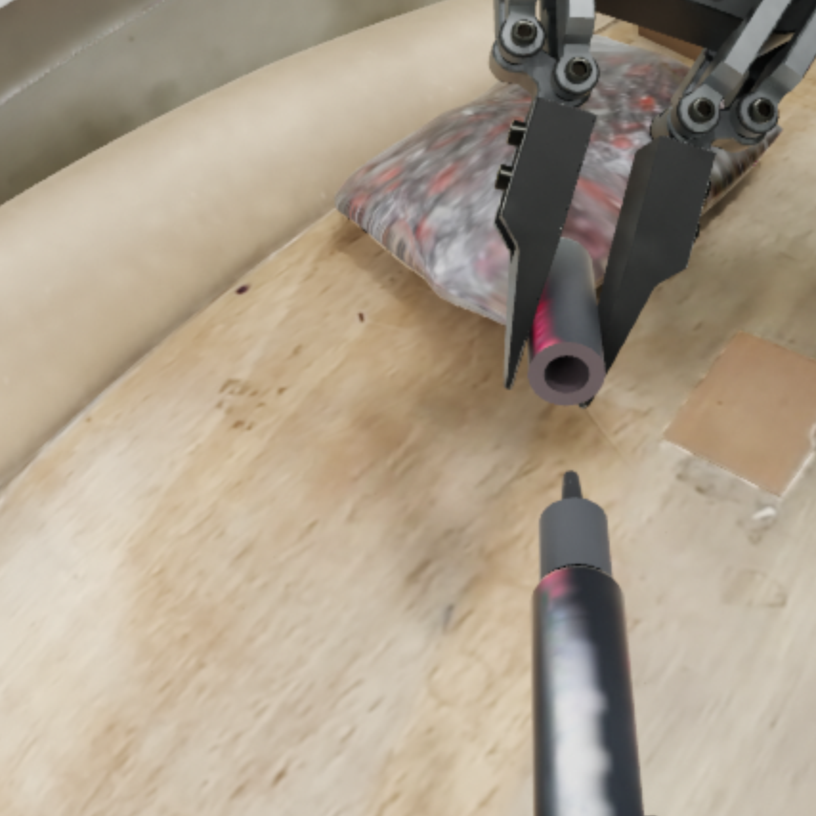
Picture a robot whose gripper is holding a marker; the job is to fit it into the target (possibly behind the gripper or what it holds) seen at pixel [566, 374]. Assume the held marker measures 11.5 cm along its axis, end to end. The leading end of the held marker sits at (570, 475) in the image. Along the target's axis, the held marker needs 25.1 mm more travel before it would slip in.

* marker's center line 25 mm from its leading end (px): (576, 578)
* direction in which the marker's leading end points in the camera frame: [-0.03, -0.68, 0.73]
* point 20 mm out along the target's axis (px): (570, 437)
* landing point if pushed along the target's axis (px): (566, 393)
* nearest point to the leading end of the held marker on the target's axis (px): (571, 456)
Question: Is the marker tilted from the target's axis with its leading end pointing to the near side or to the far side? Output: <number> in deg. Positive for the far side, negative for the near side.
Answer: 1
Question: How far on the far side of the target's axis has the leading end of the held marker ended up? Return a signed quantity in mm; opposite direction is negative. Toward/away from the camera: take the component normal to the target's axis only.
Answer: 5
